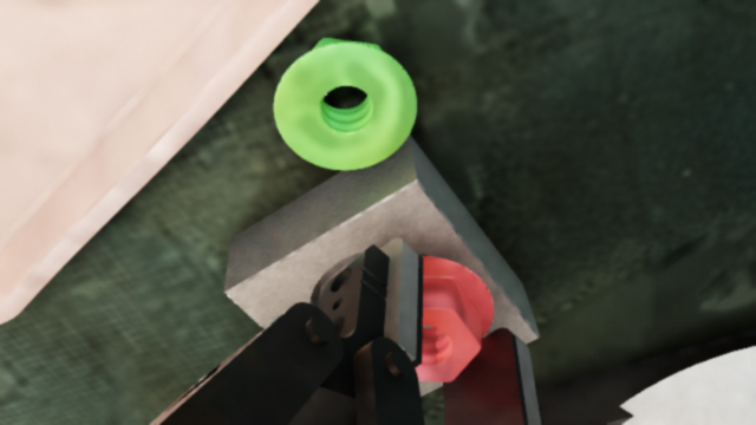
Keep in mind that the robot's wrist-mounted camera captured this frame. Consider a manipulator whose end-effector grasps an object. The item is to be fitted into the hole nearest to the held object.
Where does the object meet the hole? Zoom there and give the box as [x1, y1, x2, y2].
[240, 75, 590, 425]
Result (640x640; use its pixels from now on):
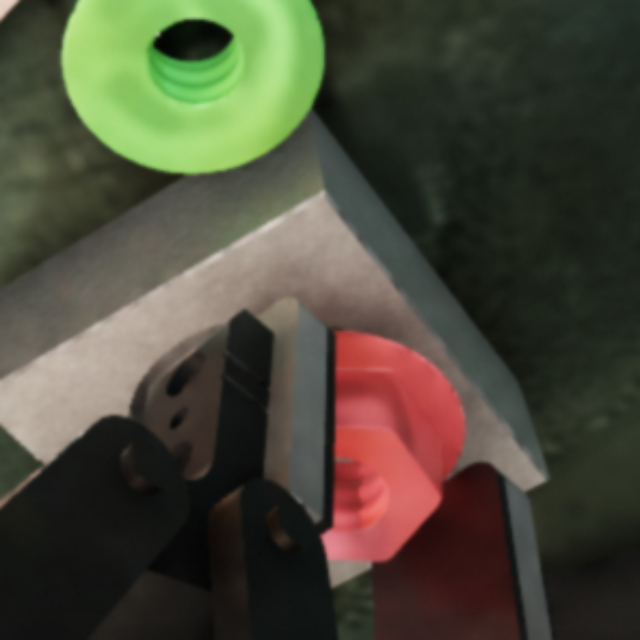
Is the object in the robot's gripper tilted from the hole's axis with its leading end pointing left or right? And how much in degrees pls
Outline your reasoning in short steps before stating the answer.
Leading end at (339, 426)
10 mm back along its center line: (337, 478)
If it were straight, that would be at (349, 479)
The difference has a component of 11.6 px left
At about 7.79 px/mm, that's 11.6 / 7.79 = 1.5 mm
Its rear end leans asin(1.5 / 10) = 9° that way, so its leading end points right
Final answer: right, 9°
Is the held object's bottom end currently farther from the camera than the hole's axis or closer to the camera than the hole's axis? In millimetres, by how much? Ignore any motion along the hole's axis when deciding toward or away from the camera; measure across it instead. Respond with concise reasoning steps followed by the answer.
Leading end at (339, 426), hole at (265, 424)
Gap along the axis ≈ 9.5 mm
Pushed straight in, it lands at (331, 380)
Its miss has a component of 34.4 px closer to the camera
Scale that way ≈ 5.32 px/mm
Offset = 34.4 / 5.32 = 6.5 mm
Final answer: closer, 6.5 mm
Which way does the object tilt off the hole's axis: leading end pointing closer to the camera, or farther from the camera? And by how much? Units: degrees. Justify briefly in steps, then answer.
If it were straight, the object would be seen about 43° from end-on
It's seen about 42° from end-on
Its rear end leans 43 - 42 = 1° closer to the camera, so its leading end points farther from the camera
Final answer: farther, 1°
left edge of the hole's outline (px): (129, 443)
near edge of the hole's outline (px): (248, 317)
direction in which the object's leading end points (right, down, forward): [0.08, -0.57, 0.81]
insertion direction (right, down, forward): [-0.07, -0.58, 0.81]
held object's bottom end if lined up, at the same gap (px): (271, 471)
